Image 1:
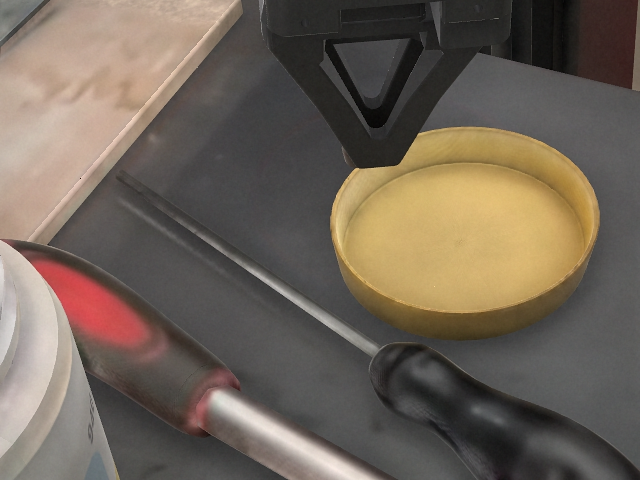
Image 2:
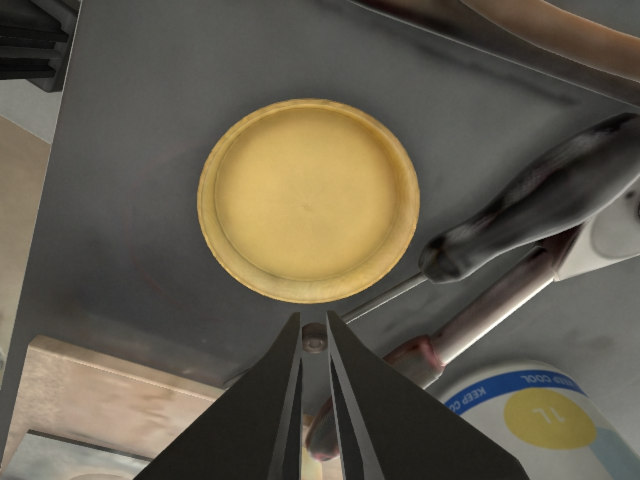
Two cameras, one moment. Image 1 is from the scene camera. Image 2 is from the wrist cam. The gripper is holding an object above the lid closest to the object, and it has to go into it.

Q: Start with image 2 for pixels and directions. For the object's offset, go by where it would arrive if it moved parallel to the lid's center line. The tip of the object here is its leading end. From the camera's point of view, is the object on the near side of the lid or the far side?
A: The far side.
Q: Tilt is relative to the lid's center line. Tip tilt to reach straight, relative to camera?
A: 7.9° away from the camera.
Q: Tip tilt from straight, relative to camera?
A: 7.9° toward the camera.
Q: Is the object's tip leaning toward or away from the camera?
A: It's leaning toward the camera.
